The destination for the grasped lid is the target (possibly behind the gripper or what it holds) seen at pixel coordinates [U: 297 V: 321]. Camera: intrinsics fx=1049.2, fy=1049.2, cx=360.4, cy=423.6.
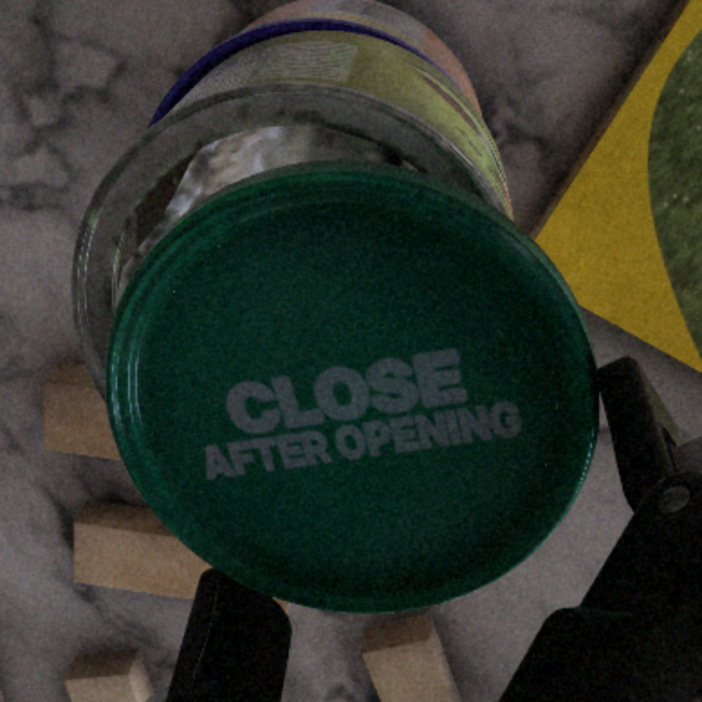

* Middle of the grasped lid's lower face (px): (350, 400)
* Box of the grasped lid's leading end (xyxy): [114, 159, 596, 592]
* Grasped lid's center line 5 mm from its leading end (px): (346, 414)
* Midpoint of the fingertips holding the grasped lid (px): (426, 469)
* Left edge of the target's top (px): (68, 269)
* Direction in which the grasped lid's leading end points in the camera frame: [0.12, -0.49, 0.86]
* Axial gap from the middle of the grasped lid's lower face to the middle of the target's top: 10.5 mm
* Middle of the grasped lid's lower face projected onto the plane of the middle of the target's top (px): (354, 375)
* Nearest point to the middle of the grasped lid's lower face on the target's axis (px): (290, 344)
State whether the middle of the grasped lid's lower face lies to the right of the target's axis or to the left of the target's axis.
Right
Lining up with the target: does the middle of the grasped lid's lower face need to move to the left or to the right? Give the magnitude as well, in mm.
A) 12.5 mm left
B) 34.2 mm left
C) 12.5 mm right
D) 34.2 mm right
A
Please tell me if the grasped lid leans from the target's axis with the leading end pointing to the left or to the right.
Right
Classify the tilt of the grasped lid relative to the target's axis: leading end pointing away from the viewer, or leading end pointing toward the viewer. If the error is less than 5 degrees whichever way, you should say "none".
none
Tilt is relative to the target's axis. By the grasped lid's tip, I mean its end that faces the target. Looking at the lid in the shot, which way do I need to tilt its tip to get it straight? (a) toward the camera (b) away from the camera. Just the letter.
b
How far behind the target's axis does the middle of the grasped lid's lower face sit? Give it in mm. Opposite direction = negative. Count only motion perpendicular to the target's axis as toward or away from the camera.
8.2
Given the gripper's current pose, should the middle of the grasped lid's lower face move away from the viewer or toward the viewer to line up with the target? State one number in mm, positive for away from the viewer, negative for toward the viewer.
-8.2
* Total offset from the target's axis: 14.9 mm
